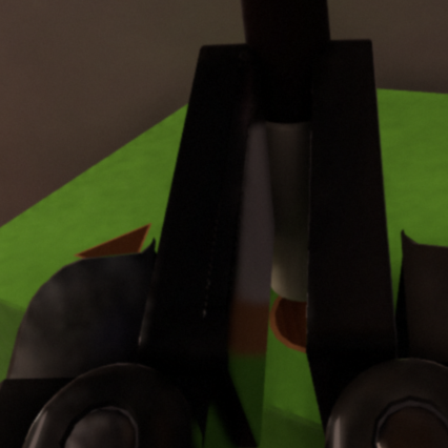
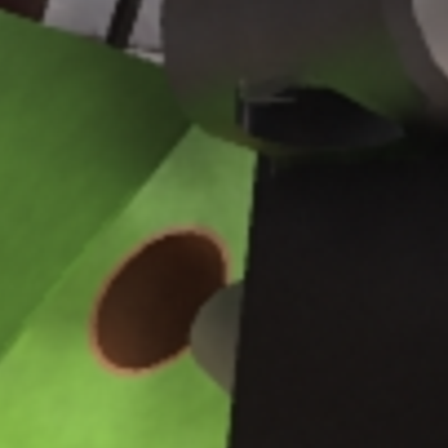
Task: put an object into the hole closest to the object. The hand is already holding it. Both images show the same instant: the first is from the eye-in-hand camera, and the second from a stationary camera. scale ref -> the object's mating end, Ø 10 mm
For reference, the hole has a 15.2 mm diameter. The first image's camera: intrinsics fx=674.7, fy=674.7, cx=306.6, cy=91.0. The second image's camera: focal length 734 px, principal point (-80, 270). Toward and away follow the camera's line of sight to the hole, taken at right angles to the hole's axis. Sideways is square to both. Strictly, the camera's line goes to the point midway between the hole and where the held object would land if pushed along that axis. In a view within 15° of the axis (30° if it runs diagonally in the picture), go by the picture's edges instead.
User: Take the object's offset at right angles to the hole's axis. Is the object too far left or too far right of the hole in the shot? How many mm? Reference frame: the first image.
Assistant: Left, 2 mm
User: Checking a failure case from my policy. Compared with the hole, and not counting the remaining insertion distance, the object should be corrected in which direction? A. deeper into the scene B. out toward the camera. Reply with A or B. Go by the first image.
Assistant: A
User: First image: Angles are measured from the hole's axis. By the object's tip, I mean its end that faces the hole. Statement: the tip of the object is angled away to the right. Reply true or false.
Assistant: false
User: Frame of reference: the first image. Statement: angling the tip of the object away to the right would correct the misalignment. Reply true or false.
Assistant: true
